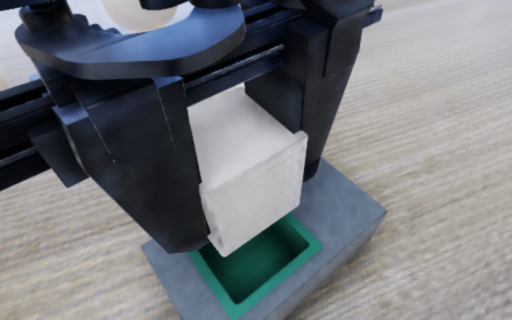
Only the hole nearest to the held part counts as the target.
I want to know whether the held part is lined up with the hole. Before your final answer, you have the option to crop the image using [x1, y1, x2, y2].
[130, 30, 420, 320]
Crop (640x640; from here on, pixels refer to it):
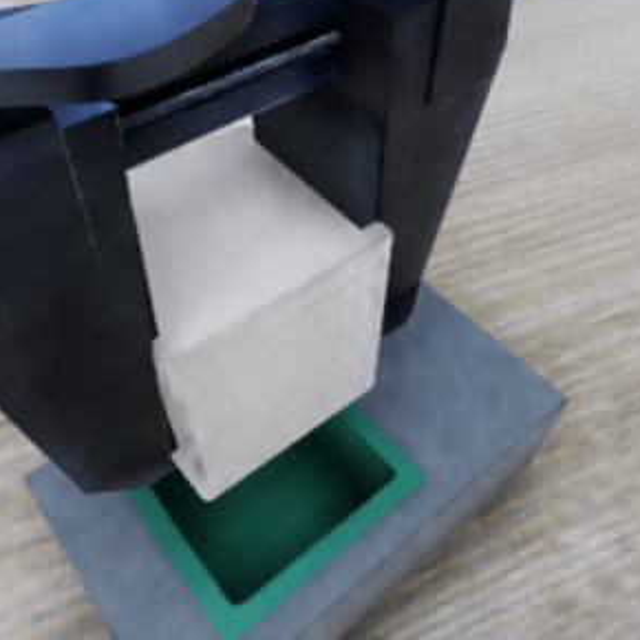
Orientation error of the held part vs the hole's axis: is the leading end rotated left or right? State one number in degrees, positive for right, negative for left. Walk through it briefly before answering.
Leading end at [234, 374]
20 mm back along its center line: [223, 280]
If it were straight, that would be at [223, 287]
The difference has a component of 1.3 px right
At about 7.97 px/mm, that's 1.3 / 7.97 = 0.2 mm
Its tail end leans asin(0.2 / 20) = 1° that way, so its leading end points left
Answer: -1
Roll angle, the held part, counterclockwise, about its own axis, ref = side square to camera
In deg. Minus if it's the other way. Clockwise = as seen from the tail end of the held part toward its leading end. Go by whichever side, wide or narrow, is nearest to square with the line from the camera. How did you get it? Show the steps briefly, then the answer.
Across its leading end, its midline runs from [146, 428] to [312, 325]
Square to the camera, that would run from [132, 387] to [333, 361]
So it's rolled about 30° counterclockwise
Answer: 30
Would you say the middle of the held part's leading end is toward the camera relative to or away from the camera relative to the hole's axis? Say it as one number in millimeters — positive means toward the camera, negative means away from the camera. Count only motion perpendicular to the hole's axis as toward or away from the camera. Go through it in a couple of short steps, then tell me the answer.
Leading end at [234, 374], hole at [259, 462]
Gap along the axis ≈ 14.8 mm
Pushed straight in, it lands at [241, 422]
Its miss has a component of 42.2 px away from the camera
Scale that way ≈ 5.65 px/mm
Offset = 42.2 / 5.65 = 7.5 mm
Answer: -7.5
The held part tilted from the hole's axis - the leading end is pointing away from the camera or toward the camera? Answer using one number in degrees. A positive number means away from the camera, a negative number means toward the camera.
-4
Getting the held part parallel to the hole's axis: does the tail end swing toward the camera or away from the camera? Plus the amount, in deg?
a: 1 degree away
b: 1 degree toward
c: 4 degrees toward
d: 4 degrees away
c
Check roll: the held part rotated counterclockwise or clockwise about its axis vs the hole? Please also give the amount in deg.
0 degrees
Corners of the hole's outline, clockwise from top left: [124, 451], [278, 349], [399, 474], [234, 610]
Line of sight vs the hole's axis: 25 degrees
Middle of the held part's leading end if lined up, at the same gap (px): [254, 416]
